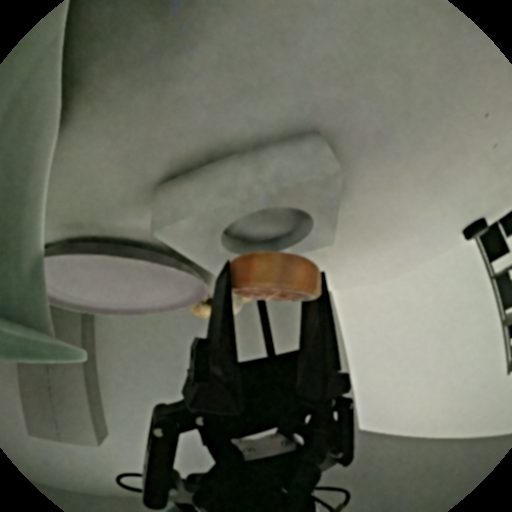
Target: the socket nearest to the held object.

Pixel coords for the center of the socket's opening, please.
[268, 235]

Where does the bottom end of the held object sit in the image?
[274, 262]

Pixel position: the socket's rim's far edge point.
[272, 253]

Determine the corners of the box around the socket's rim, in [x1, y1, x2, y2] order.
[220, 207, 313, 255]

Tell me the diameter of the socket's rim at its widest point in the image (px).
95 px

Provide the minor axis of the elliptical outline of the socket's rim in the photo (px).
45 px

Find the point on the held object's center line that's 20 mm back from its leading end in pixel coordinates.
[272, 295]

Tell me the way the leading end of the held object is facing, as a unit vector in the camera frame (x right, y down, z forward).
[0.08, -0.95, 0.30]

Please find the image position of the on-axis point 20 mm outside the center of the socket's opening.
[274, 264]

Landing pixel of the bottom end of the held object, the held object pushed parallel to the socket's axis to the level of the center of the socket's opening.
[268, 235]

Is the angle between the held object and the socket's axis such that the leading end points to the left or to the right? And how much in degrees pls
Right, 15 degrees

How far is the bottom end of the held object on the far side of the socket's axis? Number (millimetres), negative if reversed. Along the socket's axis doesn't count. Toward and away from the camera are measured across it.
0.7

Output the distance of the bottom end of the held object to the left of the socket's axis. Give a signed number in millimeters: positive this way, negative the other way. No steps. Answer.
-0.1

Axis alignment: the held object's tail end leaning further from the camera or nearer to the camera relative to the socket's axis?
Further
